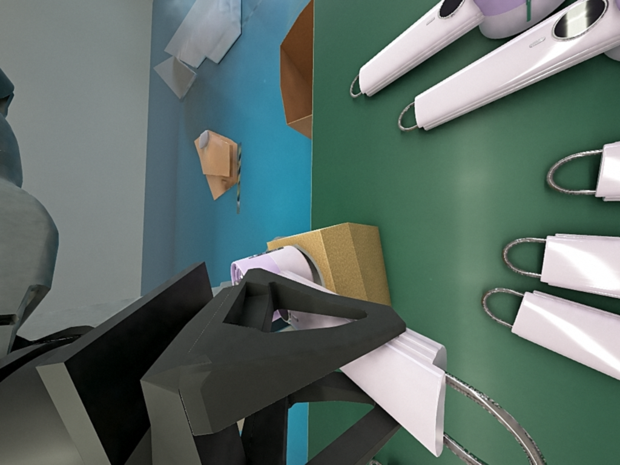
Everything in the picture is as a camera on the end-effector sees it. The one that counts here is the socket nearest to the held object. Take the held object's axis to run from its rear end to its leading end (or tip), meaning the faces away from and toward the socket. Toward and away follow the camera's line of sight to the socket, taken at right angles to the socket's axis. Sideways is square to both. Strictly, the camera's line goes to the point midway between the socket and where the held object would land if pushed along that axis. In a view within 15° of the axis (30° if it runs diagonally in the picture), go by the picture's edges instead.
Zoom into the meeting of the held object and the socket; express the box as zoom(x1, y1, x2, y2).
zoom(240, 200, 370, 330)
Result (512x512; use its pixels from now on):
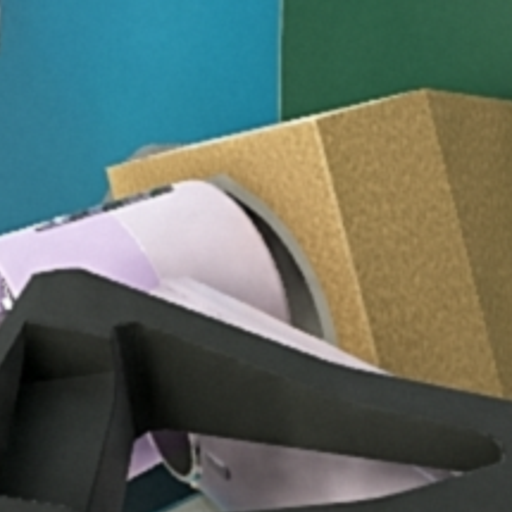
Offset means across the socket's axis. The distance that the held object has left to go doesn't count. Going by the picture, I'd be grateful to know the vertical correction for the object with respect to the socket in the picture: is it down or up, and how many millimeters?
Down, 8.0 mm
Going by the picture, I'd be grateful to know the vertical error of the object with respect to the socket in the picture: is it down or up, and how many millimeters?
Up, 8.0 mm
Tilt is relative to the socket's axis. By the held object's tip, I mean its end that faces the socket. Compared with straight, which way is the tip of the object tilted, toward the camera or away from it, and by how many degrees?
Toward the camera, 2.1°
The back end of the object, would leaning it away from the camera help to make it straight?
No
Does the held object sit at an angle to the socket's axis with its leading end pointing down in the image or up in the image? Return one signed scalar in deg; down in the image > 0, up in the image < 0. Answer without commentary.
0.7
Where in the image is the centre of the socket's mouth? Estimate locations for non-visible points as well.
[241, 312]
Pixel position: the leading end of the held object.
[222, 289]
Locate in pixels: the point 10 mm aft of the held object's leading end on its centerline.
[191, 302]
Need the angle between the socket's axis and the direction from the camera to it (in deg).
59.5 degrees
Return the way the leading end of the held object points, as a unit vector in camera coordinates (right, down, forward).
[0.78, -0.22, 0.58]
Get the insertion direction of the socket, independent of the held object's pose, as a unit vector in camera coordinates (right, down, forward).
[0.76, -0.21, 0.62]
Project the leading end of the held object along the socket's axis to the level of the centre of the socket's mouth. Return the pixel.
[235, 283]
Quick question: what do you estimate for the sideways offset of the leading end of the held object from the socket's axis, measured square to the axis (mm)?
8.5 mm
